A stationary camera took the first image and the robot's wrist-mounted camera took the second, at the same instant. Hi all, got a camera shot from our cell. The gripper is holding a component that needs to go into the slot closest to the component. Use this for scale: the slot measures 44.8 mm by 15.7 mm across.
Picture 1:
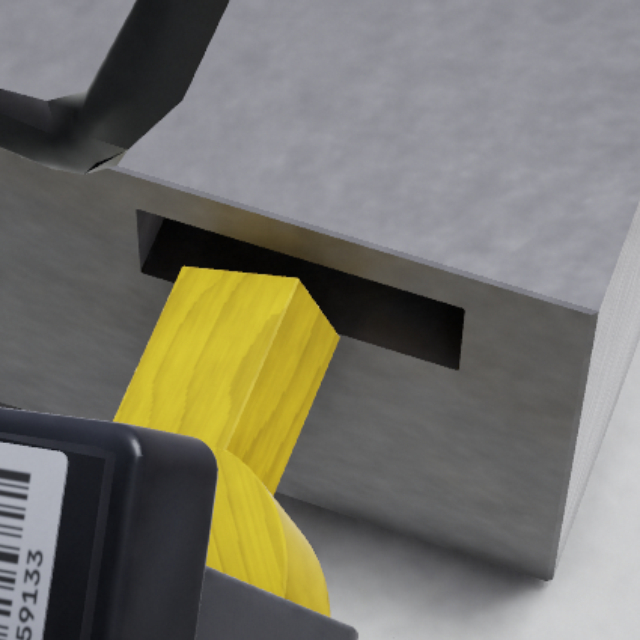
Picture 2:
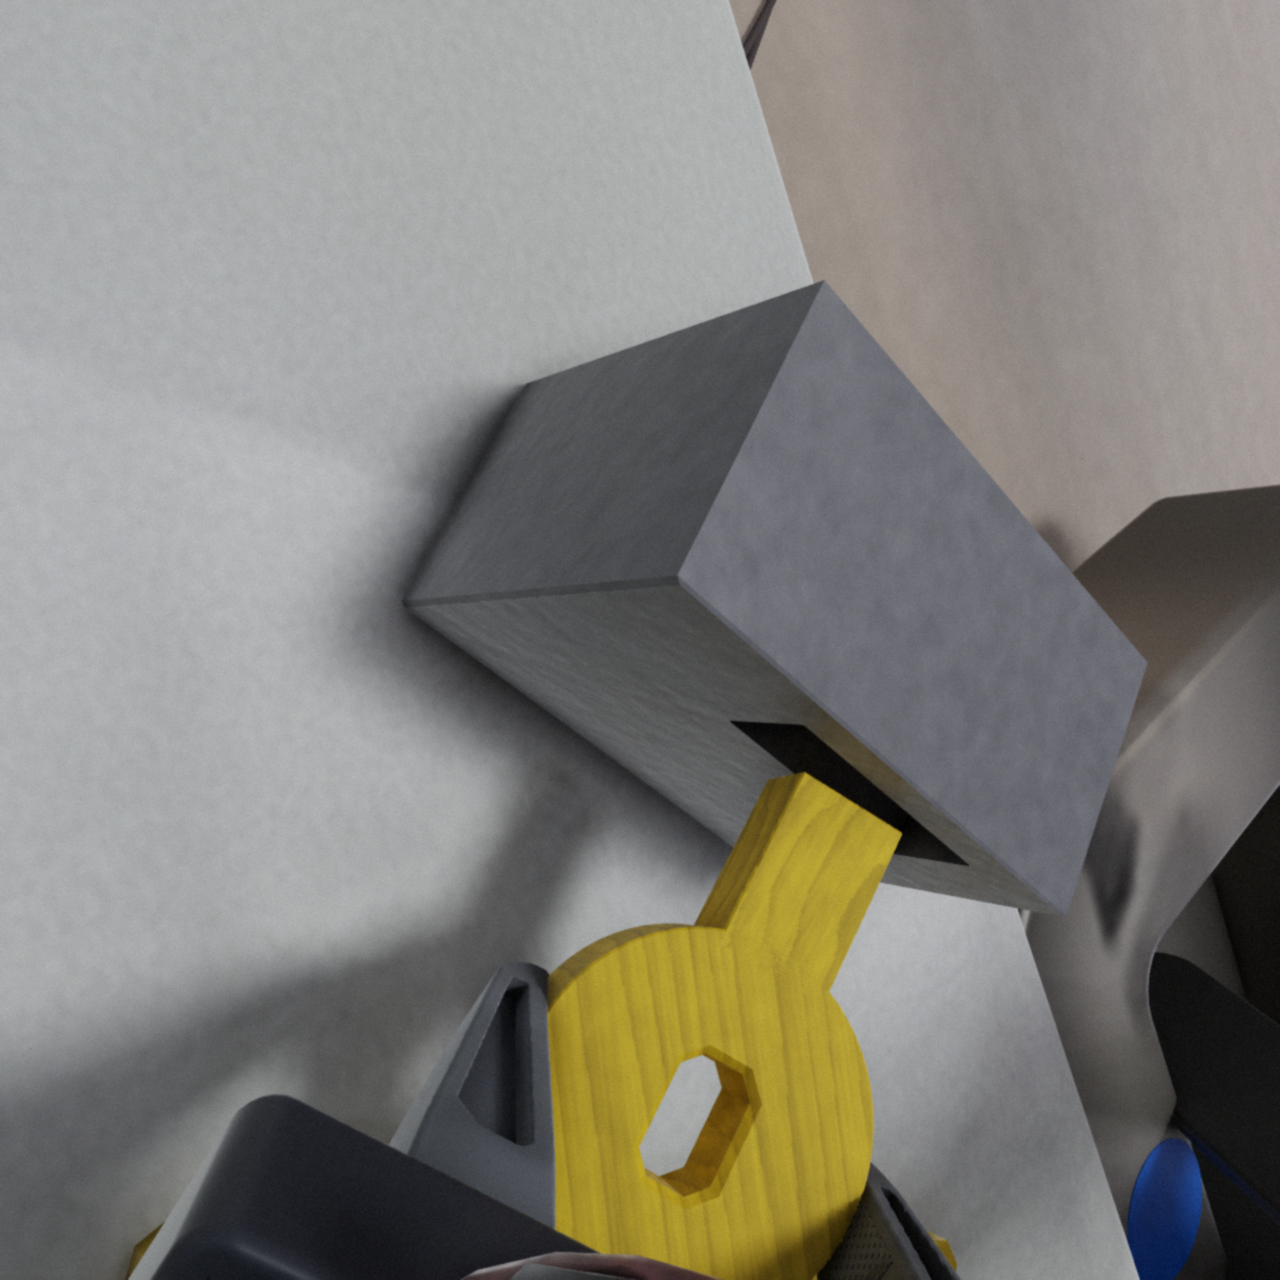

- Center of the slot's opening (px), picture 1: (298, 290)
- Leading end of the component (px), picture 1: (261, 301)
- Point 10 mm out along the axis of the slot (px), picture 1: (272, 352)
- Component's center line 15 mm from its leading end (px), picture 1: (219, 398)
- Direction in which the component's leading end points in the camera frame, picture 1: [0.37, -0.85, 0.39]
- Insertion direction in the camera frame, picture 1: [0.35, -0.82, 0.45]
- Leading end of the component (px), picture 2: (833, 804)
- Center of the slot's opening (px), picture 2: (853, 795)
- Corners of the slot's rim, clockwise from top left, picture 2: (728, 720), (803, 724), (970, 866), (894, 854)
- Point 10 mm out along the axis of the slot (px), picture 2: (829, 853)
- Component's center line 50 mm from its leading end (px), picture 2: (682, 1116)
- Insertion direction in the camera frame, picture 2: [0.42, -0.84, 0.34]
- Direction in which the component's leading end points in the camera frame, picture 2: [0.47, -0.83, 0.30]
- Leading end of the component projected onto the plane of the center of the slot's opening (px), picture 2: (842, 784)
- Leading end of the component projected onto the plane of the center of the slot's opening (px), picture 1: (271, 278)
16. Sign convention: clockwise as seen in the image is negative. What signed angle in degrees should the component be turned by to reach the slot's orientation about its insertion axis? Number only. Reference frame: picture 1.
-24
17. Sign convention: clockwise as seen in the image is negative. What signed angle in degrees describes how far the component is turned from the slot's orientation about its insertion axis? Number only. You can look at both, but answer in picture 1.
24
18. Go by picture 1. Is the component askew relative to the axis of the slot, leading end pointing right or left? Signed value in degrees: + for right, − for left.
0
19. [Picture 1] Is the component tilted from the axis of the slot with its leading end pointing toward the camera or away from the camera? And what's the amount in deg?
Toward, 4°
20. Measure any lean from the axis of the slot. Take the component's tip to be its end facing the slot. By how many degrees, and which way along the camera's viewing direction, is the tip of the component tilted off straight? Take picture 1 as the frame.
4° toward the camera
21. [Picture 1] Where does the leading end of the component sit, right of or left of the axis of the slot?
Left
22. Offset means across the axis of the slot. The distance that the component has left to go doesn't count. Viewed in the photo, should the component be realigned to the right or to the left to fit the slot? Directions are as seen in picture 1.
Right
